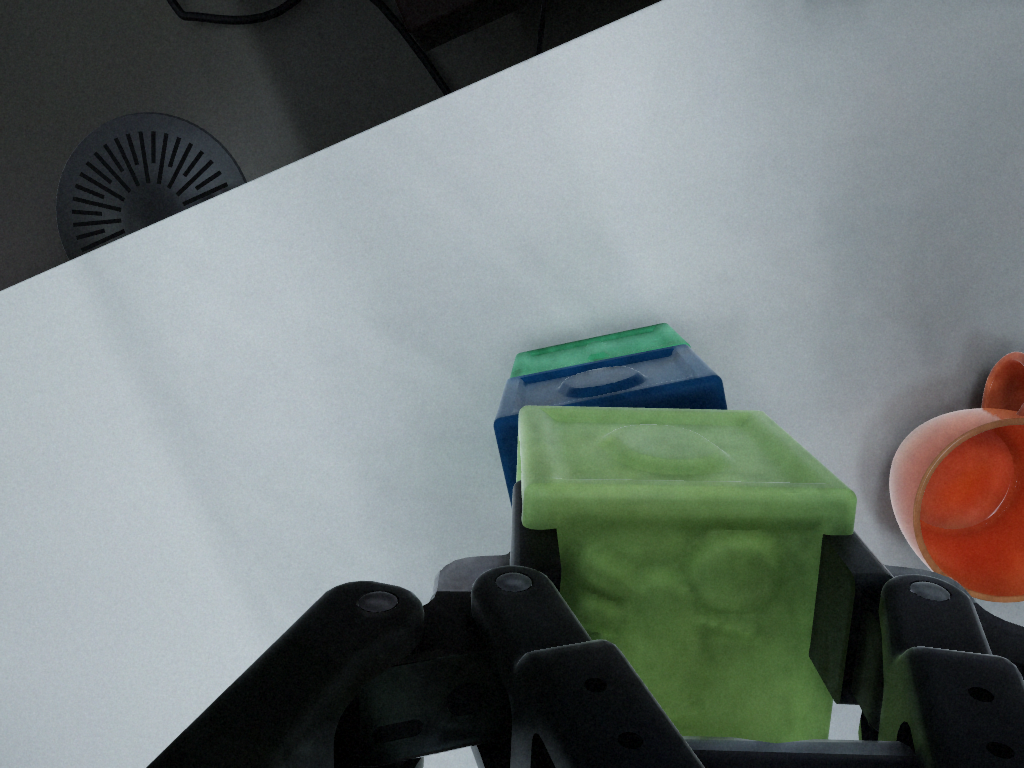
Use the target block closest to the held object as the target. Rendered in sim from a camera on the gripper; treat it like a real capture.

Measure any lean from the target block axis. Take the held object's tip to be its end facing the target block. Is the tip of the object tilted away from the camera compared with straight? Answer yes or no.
no

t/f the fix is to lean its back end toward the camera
true

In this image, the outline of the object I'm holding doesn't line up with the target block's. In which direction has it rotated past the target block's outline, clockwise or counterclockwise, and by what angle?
Clockwise, 14°.

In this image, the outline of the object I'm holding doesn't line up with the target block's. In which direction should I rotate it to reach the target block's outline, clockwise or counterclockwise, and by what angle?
Counterclockwise, 14°.

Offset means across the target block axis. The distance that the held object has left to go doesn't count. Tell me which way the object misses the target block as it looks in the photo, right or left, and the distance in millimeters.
Right, 0.8 millimeters

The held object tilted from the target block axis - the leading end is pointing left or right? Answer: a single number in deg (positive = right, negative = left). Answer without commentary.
-3

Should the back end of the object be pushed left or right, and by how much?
Left, 3°

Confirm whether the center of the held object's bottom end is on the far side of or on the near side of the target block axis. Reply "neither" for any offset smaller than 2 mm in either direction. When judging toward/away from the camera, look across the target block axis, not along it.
neither
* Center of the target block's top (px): (627, 509)
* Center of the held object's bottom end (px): (634, 522)
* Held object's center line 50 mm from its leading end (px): (676, 631)
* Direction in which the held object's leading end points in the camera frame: [-0.01, -0.22, 0.98]

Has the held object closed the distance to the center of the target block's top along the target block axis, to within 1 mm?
No
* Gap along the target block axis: 8.6 mm
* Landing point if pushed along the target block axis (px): (631, 509)
